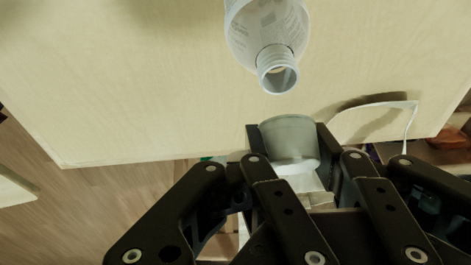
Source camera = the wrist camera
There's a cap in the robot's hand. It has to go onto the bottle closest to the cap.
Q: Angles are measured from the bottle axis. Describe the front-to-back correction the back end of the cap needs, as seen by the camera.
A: Leaning toward the camera
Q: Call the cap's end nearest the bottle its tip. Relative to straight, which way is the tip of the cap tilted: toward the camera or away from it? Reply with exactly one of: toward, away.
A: toward
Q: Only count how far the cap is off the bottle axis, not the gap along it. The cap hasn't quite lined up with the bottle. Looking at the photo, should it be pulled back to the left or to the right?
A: It should be pulled back to the right.
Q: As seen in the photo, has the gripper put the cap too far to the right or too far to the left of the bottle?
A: It has put it too far to the left.
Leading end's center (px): (285, 126)
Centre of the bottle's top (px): (279, 80)
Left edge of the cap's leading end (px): (257, 131)
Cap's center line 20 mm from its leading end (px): (290, 161)
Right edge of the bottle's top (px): (299, 74)
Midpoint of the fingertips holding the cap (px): (282, 138)
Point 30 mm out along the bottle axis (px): (288, 113)
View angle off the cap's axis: 65.9°
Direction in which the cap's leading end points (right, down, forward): [-0.04, -0.91, 0.40]
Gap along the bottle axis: 39 mm
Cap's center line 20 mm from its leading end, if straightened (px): (292, 156)
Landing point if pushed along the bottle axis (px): (275, 81)
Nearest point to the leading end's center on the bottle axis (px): (291, 125)
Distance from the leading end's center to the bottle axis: 3 mm
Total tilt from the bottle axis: 17.1°
